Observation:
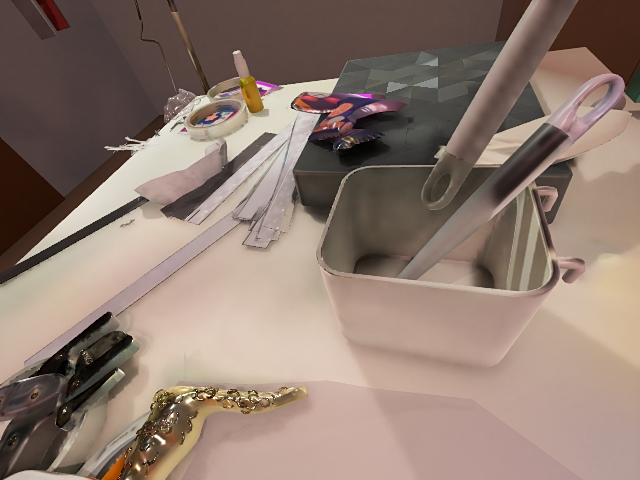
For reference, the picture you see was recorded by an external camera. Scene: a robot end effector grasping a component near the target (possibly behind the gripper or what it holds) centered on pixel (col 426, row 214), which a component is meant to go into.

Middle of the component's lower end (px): x=428, y=208
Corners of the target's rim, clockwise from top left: x=349, y=167, x=525, y=166, x=561, y=296, x=314, y=269
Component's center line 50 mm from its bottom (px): x=498, y=92
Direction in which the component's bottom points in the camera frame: [-0.35, 0.81, 0.47]
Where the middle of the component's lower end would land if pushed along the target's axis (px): x=427, y=213

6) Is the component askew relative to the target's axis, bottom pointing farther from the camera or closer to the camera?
Closer

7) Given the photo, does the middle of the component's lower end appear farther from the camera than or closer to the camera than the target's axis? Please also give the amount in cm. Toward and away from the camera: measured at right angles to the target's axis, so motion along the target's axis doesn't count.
Farther, 0.11 cm

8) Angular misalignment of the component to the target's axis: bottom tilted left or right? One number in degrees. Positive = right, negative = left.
-24

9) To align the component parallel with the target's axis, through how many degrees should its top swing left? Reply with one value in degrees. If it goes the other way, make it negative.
+24
